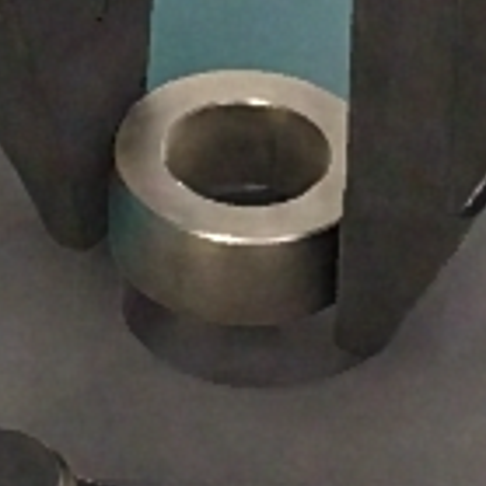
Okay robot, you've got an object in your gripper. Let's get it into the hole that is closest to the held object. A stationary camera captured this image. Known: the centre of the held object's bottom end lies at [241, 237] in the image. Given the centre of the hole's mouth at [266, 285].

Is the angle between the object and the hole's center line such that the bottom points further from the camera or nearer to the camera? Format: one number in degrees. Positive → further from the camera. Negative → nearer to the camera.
0

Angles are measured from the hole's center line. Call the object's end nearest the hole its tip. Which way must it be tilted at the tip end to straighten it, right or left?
right

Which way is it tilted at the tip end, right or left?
left
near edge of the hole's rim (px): [271, 388]
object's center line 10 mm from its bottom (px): [246, 155]
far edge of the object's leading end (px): [237, 153]
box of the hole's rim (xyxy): [119, 189, 413, 388]
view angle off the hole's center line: 48°
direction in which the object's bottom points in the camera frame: [-0.03, 0.81, 0.59]
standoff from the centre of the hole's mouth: 6 mm
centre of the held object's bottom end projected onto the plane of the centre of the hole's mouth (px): [243, 282]
